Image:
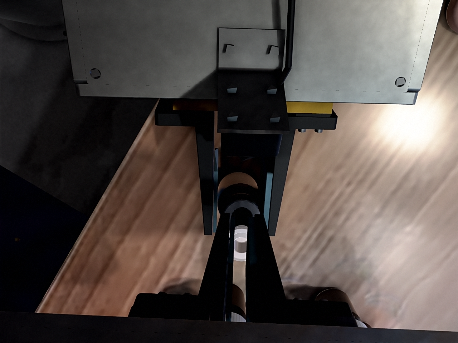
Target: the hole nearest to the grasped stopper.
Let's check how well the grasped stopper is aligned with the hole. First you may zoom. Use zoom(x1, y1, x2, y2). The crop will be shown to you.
zoom(190, 170, 290, 270)
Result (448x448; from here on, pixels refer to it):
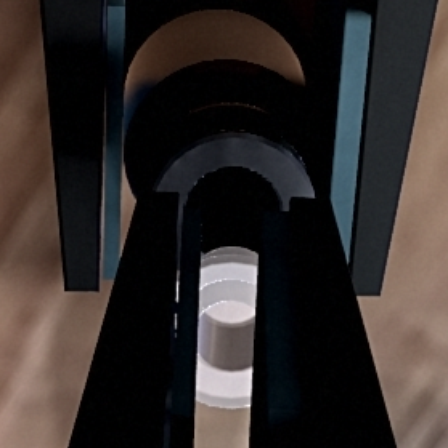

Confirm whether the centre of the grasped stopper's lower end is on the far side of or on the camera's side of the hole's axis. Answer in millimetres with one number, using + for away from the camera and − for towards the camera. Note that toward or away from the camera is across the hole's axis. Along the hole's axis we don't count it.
6

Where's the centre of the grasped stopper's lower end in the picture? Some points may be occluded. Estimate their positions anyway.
(231, 286)

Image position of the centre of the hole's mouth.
(232, 214)

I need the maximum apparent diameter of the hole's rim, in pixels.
96

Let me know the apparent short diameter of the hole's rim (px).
89

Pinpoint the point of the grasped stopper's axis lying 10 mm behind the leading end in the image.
(231, 326)

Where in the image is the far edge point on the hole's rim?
(238, 258)

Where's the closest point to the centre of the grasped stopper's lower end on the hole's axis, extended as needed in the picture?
(235, 234)

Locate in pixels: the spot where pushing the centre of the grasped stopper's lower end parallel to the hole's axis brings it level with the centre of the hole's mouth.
(229, 265)
